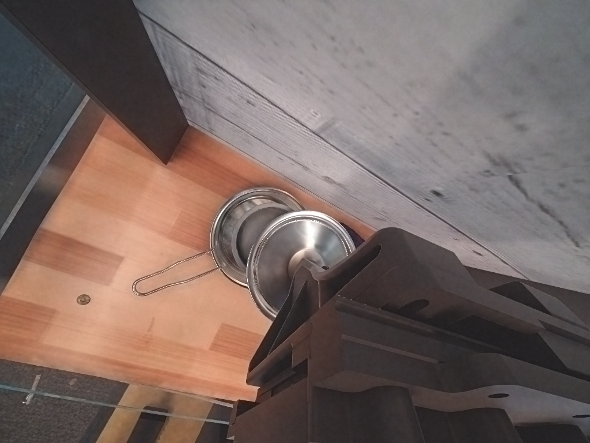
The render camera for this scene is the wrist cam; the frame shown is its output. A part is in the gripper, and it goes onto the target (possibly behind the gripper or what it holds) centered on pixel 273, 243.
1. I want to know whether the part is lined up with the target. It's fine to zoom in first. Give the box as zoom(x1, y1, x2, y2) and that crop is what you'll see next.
zoom(160, 120, 410, 370)
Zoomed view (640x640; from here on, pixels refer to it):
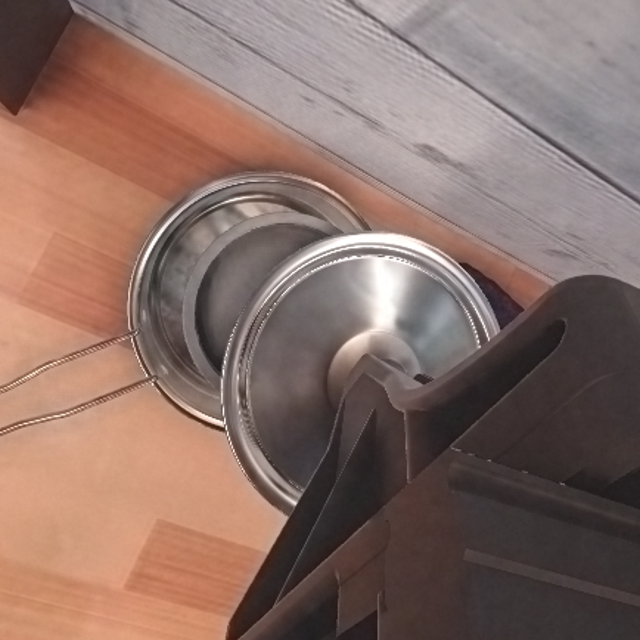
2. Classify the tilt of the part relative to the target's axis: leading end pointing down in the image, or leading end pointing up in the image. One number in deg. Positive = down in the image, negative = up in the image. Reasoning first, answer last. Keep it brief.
Leading end at [371, 378]
10 mm back along its center line: [381, 384]
If it were straight, that would be at [382, 387]
The difference has a component of 2.9 px up in the image
At about 3.22 px/mm, that's 2.9 / 3.22 = 0.9 mm
Its rear end leans asin(0.9 / 10) = 5° that way, so its leading end points down in the image
=> 5
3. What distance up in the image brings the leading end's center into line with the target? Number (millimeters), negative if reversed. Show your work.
Leading end at [371, 378], target at [290, 315]
Gap along the axis ≈ 8.6 mm
Pushed straight on, it lands at [362, 372]
Its miss has a component of 61.4 px down in the image
Scale that way ≈ 2.98 px/mm
Offset = 61.4 / 2.98 = 20.6 mm
=> 20.6
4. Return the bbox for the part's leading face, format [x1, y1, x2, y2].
[240, 250, 486, 511]
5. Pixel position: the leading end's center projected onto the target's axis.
[296, 319]
